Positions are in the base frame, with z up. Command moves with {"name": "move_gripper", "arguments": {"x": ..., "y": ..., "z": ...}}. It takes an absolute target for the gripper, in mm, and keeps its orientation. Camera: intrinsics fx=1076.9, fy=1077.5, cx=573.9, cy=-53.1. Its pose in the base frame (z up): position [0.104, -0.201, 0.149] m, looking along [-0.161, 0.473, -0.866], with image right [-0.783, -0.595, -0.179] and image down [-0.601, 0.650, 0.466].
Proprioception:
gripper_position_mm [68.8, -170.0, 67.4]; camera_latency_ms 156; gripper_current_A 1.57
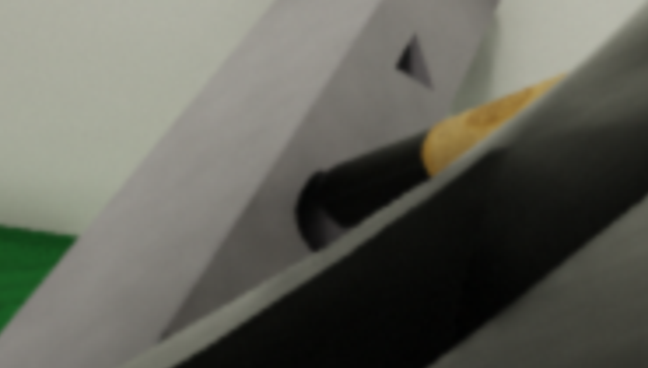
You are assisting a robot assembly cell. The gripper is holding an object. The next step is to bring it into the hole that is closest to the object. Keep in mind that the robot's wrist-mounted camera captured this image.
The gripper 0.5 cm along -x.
{"name": "move_gripper", "arguments": {"x": 63.8, "y": -170.0, "z": 67.4}}
